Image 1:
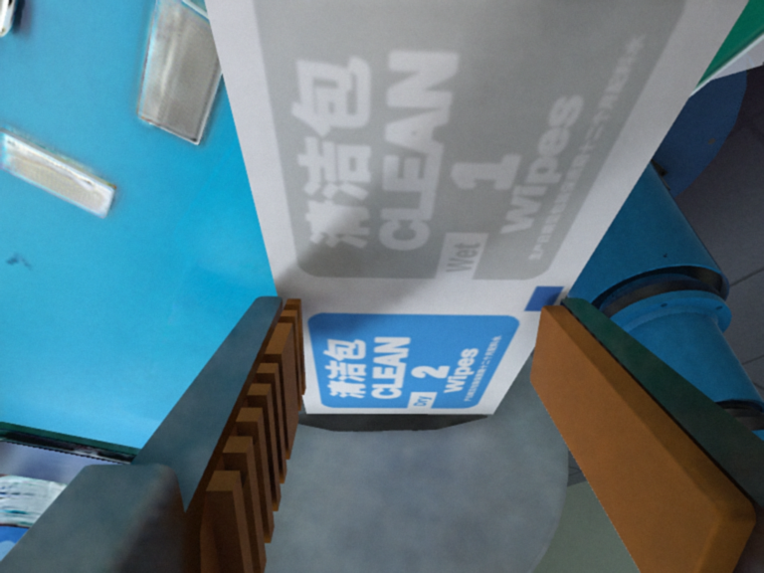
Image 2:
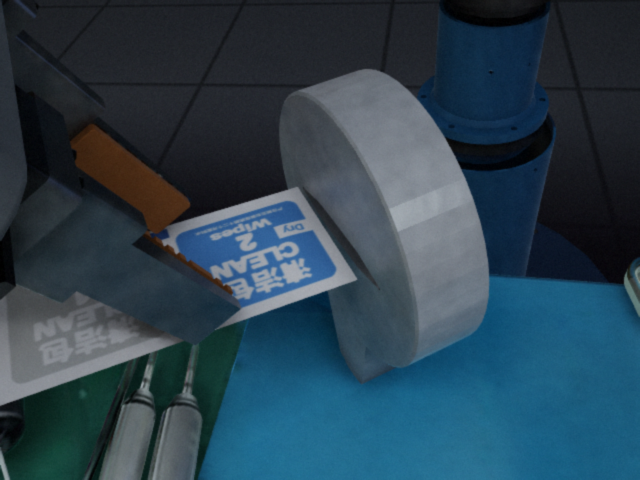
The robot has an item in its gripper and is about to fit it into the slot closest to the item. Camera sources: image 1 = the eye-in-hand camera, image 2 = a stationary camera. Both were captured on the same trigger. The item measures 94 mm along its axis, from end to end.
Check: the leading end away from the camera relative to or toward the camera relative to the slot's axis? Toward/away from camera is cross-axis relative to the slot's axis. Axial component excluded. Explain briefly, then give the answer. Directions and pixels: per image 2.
Image 2: leading end at (325, 229), slot at (338, 234)
Image 1: leading end at (400, 413), slot at (385, 417)
Let g be the gap along the axis, d the offset away from image 2's camera, and s the offset downward in image 2
s ≈ -2.8 mm
In image 2 it looks 3.1 mm out along the axis: 0.96 g + 0.29 d = 3.1
In image 1 it looks 3.7 mm across the axis (right is positive): 0.68 d - 0.74 s = 3.7
Solving: g = 2.5 mm, d = 2.4 mm
Final answer: Away
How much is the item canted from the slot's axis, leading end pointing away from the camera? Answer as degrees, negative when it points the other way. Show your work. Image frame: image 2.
If it were straight, the item would be seen about 74° from end-on
It's seen about 74° from end-on
Its back end leans 74 - 74 = 0°
Final answer: 0
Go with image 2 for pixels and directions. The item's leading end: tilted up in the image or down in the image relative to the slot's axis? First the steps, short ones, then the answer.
Leading end at (325, 229)
50 mm back along its center line: (162, 282)
If it were straight, that would be at (166, 293)
The difference has a component of 12.2 px up in the image
At about 3.56 px/mm, that's 12.2 / 3.56 = 3.4 mm
Its back end leans asin(3.4 / 50) = 4° that way, so its leading end points down in the image
Final answer: Down
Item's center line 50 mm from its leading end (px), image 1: (424, 286)
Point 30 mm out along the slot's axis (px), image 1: (384, 352)
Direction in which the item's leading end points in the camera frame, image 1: [-0.04, 0.61, 0.79]
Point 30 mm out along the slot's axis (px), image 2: (245, 272)
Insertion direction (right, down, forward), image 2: [0.89, -0.37, 0.26]
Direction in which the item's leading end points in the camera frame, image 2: [0.92, -0.30, 0.26]
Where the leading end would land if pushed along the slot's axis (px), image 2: (332, 226)
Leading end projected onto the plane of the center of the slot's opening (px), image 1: (400, 417)
